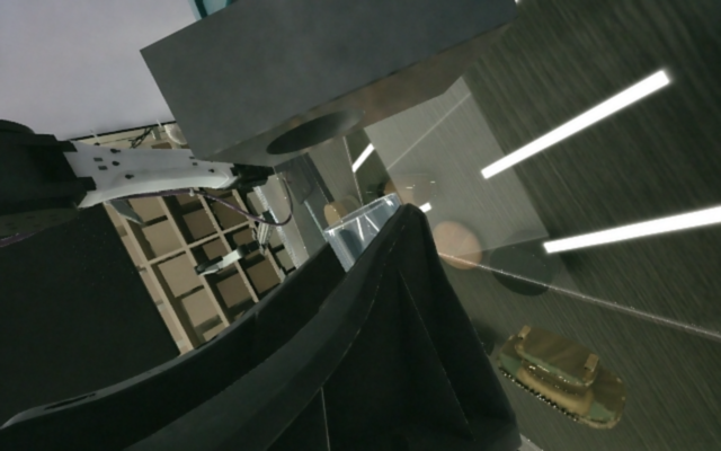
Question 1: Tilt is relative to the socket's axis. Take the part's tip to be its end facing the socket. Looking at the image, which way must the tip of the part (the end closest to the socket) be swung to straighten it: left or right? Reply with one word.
right
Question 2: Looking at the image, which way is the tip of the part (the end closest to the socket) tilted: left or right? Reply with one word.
left
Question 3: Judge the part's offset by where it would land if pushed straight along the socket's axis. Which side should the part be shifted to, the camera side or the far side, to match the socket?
The camera side, 10.3 mm.
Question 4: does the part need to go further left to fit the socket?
yes
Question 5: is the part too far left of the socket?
no
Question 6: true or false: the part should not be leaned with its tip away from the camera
true
